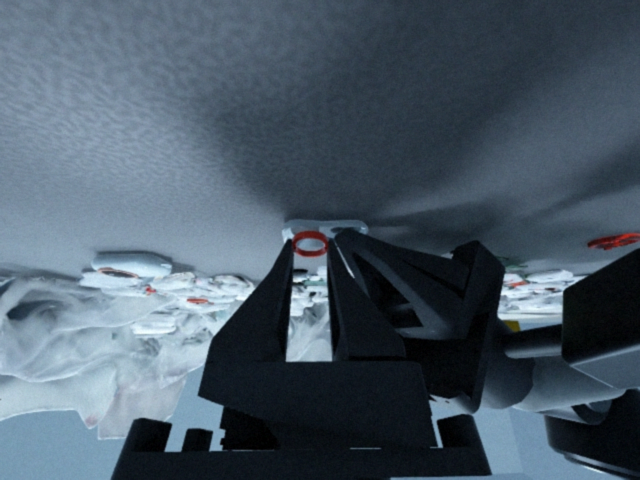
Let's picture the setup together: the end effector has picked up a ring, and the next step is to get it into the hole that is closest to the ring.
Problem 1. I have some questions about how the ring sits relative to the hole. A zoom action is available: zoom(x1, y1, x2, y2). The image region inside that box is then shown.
zoom(210, 100, 450, 340)
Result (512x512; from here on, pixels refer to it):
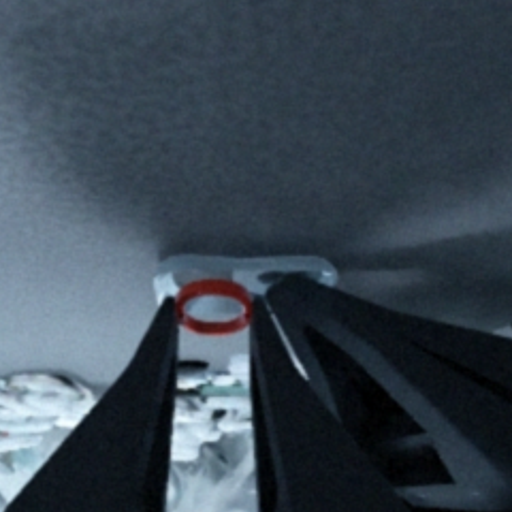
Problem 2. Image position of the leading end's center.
(214,303)
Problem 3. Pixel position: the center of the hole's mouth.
(244,293)
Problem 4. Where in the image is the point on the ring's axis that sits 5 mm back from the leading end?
(213,319)
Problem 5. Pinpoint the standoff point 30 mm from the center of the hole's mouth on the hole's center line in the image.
(246,391)
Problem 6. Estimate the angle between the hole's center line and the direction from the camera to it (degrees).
68 degrees
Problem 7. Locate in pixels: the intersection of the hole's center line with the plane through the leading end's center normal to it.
(244,313)
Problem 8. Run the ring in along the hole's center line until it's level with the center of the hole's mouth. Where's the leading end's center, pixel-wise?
(214,281)
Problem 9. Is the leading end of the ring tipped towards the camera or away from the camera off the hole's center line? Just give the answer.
away
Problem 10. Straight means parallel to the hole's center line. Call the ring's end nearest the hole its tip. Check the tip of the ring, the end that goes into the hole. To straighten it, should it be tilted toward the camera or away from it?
Toward the camera
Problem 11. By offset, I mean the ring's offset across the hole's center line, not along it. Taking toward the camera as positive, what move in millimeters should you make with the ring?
-9.0 mm
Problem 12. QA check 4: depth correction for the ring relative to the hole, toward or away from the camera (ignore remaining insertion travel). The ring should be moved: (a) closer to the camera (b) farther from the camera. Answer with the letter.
b
